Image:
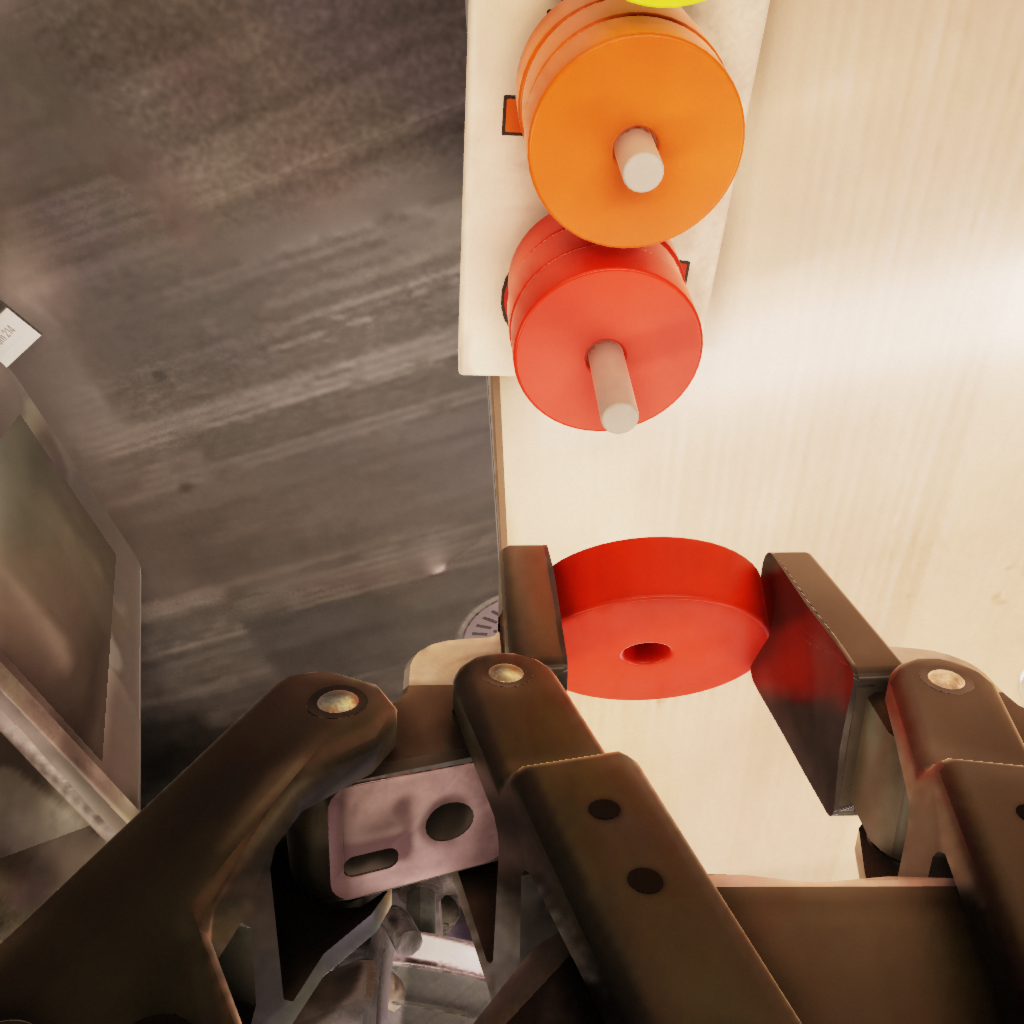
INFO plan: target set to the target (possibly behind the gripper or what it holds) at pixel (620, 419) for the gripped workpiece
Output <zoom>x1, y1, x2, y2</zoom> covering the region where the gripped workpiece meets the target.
<zoom>450, 350, 870, 770</zoom>
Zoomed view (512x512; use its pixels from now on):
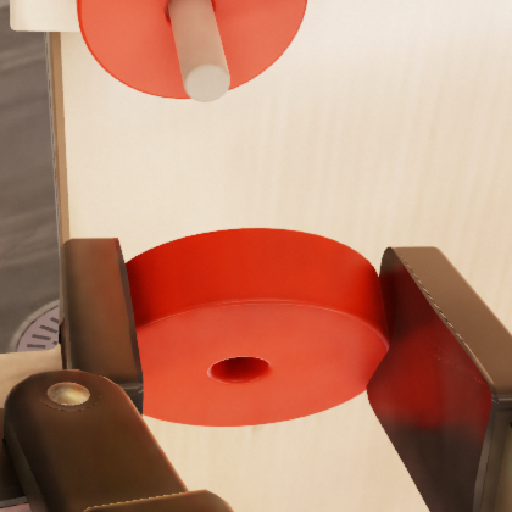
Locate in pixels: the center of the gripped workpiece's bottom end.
(236, 299)
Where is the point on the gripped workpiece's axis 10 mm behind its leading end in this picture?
(243, 369)
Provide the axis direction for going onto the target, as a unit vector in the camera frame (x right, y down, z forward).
[-0.05, -0.64, 0.76]
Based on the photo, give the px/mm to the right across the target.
6.9
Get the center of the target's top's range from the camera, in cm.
19.0 cm
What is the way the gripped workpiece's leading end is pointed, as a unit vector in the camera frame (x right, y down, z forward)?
[-0.02, -0.84, 0.54]
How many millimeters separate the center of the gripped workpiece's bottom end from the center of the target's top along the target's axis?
35.2 mm
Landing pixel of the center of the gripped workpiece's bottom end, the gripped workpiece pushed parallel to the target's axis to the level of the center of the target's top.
(201, 135)
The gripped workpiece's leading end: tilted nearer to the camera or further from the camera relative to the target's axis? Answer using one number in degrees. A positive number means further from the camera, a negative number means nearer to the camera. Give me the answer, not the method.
-16
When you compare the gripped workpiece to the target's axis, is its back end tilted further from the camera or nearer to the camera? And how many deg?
16 degrees further
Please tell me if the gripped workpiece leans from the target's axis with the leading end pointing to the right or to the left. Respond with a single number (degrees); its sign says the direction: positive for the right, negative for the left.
6
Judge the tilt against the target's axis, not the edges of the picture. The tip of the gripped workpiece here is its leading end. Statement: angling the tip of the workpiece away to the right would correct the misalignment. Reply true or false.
false
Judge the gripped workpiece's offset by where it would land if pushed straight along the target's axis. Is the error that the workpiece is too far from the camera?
Yes
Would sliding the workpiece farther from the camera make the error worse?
Yes
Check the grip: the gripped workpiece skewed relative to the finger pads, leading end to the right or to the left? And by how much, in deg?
0 degrees
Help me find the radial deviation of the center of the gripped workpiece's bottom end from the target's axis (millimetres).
9.3
